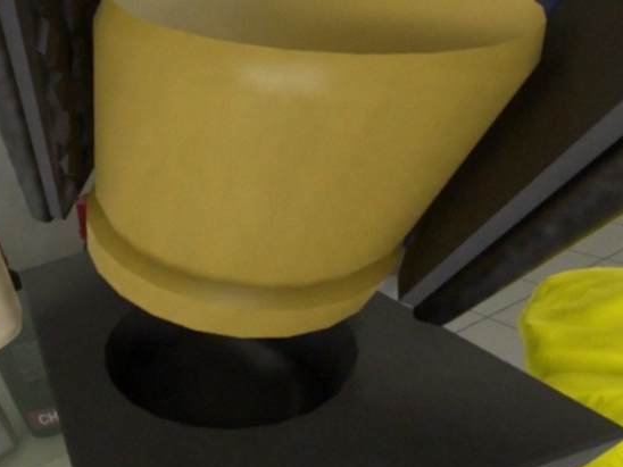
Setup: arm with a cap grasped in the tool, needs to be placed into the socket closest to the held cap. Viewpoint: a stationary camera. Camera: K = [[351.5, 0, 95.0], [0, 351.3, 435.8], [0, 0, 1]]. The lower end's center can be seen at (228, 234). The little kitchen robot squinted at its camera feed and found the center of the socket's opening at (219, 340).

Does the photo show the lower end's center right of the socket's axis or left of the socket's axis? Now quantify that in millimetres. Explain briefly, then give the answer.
Lower end at (228, 234), socket at (219, 340)
Gap along the axis ≈ 20.0 mm
Pushed straight in, it lands at (218, 339)
Its miss has a component of 0.8 px left
Scale that way ≈ 5.19 px/mm
Offset = 0.8 / 5.19 = 0.2 mm
Final answer: left, 0.2 mm

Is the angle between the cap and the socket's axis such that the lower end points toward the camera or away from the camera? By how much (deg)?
away, 7 degrees

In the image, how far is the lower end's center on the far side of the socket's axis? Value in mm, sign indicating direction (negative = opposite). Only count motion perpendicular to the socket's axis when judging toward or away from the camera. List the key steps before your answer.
Lower end at (228, 234), socket at (219, 340)
Gap along the axis ≈ 20.0 mm
Pushed straight in, it lands at (218, 339)
Its miss has a component of 1.1 px away from the camera
Scale that way ≈ 3.01 px/mm
Offset = 1.1 / 3.01 = 0.4 mm
Final answer: 0.4

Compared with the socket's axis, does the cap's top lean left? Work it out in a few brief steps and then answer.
Lower end at (228, 234)
20 mm back along its center line: (285, 56)
If it were straight, that would be at (245, 55)
The difference has a component of 42.2 px right
At about 9.76 px/mm, that's 42.2 / 9.76 = 4.3 mm
Its top leans asin(4.3 / 20) = 12° that way, so its lower end points left
Final answer: no
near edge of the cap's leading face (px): (213, 334)
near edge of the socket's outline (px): (210, 428)
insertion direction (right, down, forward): [0.18, 0.63, 0.75]
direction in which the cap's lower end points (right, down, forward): [0.01, 0.50, 0.87]
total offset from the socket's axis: 0.4 mm
